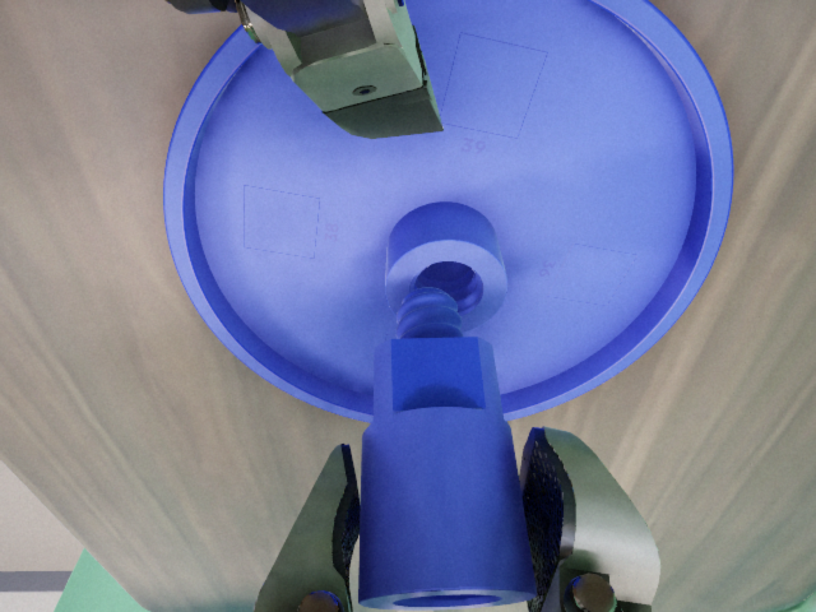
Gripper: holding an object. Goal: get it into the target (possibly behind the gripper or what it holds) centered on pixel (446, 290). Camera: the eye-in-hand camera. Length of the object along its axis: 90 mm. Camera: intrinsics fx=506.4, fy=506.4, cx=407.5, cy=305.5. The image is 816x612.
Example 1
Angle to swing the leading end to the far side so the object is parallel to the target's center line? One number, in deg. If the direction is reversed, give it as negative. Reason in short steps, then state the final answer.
Leading end at (427, 301)
50 mm back along its center line: (436, 440)
If it were straight, that would be at (432, 420)
The difference has a component of 25.2 px to the far side
At about 2.13 px/mm, that's 25.2 / 2.13 = 11.8 mm
Its rear end leans asin(11.8 / 50) = 14° that way, so its leading end points to the near side
Final answer: 14
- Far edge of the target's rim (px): (448, 317)
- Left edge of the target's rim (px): (409, 293)
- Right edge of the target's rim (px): (483, 288)
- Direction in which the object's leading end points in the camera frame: [-0.03, -0.81, 0.58]
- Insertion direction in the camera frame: [0.00, -0.65, 0.76]
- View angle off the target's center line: 39°
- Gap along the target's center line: 5.4 mm
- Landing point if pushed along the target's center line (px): (426, 291)
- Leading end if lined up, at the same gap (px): (447, 300)
